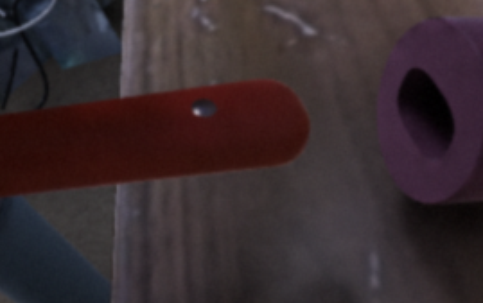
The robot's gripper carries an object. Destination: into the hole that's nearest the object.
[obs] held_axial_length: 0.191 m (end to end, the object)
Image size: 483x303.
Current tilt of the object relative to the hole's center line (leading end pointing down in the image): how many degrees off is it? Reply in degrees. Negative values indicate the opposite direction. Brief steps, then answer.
Leading end at (303,117)
30 mm back along its center line: (136,136)
If it were straight, that would be at (135,124)
The difference has a component of 12.2 px down in the image
At about 6.06 px/mm, that's 12.2 / 6.06 = 2.0 mm
Its back end leans asin(2.0 / 30) = 4° that way, so its leading end points up in the image
Answer: -4

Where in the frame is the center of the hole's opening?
(423,113)

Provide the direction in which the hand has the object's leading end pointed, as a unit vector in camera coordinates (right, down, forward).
[0.97, -0.14, 0.22]

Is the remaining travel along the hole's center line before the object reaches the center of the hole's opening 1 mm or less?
No

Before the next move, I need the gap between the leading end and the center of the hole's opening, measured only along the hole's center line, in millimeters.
23.0

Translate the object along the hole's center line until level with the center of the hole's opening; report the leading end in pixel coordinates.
(418,112)

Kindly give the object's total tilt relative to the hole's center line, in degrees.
4

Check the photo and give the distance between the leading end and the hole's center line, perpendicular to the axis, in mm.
1.6
